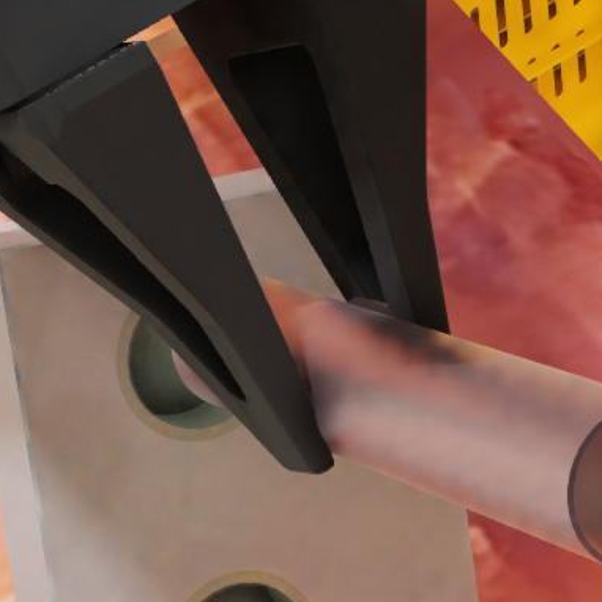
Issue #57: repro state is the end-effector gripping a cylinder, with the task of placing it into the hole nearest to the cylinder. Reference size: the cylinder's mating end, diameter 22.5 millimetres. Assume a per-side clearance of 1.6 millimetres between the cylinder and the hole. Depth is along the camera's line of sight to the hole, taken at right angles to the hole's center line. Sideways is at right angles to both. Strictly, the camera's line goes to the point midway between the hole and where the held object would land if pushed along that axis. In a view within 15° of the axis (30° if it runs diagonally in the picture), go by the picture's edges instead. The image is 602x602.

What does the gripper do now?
Move the cylinder 4.9 mm down in the image and 5.9 mm away from the camera. Then guide it straight in.
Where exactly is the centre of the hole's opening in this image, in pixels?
(198, 355)
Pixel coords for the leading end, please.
(234, 339)
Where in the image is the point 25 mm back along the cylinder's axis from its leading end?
(297, 361)
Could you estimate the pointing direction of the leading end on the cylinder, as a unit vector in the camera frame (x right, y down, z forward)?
[-0.40, -0.14, 0.91]
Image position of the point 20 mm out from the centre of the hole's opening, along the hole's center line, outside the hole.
(242, 374)
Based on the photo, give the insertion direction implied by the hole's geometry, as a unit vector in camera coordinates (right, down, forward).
[-0.38, -0.16, 0.91]
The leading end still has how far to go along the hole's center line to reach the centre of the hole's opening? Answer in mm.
24.7 mm
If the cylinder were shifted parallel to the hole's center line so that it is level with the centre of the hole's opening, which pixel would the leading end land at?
(180, 316)
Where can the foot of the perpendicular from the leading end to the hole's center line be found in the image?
(253, 379)
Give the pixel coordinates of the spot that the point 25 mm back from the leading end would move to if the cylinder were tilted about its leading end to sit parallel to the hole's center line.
(294, 363)
